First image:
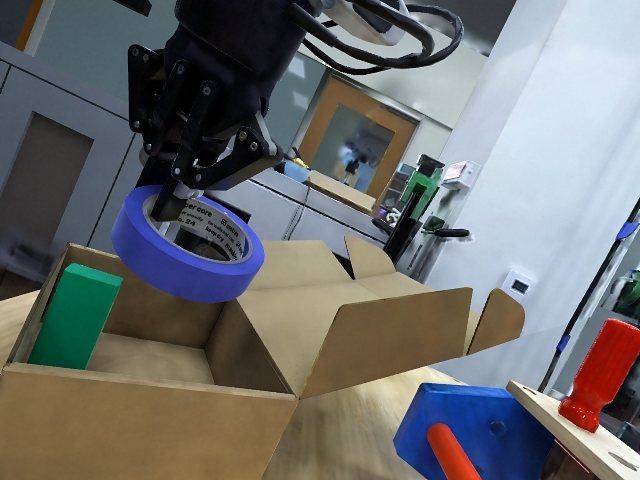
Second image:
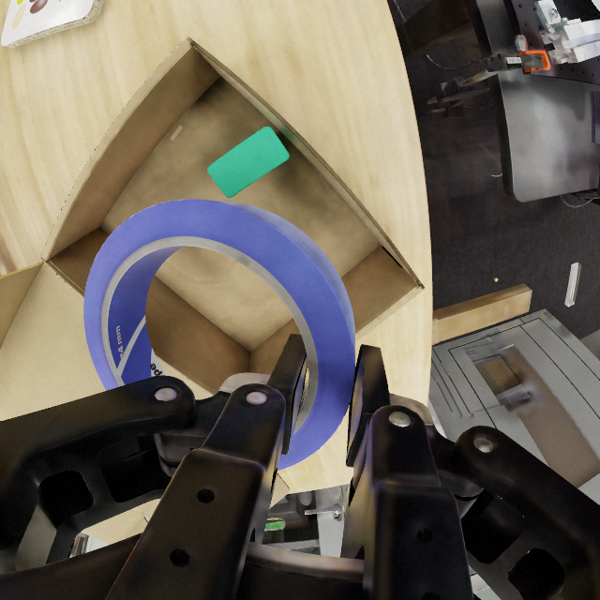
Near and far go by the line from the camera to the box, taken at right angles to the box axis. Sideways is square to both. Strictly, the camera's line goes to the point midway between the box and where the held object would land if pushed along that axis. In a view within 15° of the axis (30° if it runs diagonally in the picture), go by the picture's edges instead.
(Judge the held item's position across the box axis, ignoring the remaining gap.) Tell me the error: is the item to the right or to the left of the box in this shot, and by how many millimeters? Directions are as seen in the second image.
To the right, 13.8 millimeters
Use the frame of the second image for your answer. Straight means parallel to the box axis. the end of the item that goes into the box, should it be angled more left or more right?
left
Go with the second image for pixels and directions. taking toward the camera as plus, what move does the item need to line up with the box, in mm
+6.7 mm
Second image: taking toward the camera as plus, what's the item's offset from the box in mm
-6.7 mm
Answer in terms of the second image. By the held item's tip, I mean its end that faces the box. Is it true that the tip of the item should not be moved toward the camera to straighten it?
No
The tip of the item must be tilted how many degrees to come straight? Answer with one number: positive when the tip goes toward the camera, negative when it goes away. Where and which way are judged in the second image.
+7.1°
